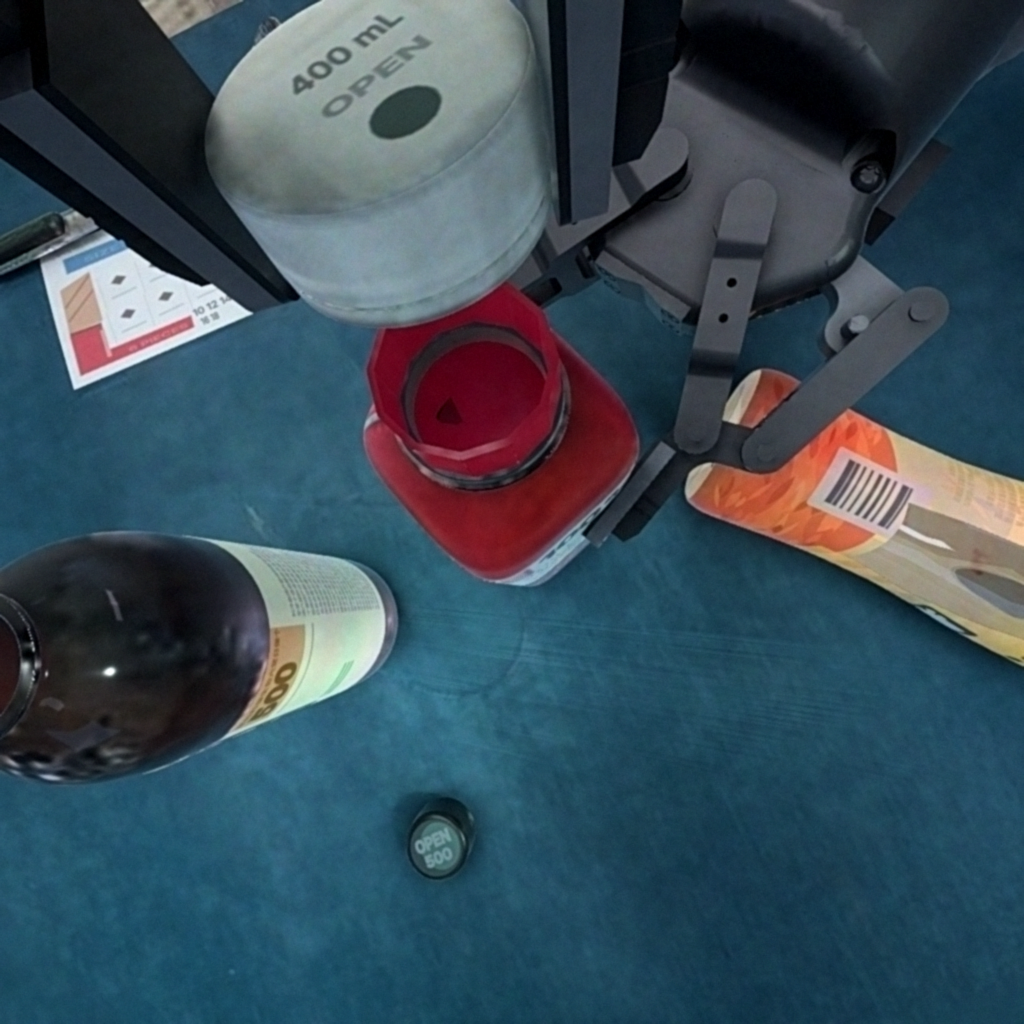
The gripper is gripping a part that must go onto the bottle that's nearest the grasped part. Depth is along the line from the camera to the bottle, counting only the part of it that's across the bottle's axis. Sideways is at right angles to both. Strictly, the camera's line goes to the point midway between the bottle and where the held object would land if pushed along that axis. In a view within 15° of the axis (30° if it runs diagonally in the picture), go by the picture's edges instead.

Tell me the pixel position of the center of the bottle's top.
(460, 364)
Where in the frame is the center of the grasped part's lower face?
(413, 214)
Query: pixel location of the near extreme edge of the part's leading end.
(460, 311)
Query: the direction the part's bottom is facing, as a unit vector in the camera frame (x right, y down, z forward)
[0.18, 0.33, 0.92]
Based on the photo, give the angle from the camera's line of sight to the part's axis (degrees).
53°
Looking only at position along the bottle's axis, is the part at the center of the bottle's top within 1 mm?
No
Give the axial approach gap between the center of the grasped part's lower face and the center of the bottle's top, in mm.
19.8 mm
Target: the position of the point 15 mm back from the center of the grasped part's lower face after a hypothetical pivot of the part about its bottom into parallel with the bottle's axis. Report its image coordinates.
(374, 122)
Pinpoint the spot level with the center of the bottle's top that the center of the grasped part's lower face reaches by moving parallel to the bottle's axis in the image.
(446, 291)
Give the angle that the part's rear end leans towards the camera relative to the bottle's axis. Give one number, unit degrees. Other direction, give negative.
-12
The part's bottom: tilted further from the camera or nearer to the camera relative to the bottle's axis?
Nearer
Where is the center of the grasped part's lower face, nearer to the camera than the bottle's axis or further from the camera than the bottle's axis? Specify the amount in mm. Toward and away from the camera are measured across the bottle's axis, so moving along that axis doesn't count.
Further, 14.2 mm
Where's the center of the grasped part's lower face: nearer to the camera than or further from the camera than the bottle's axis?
Further
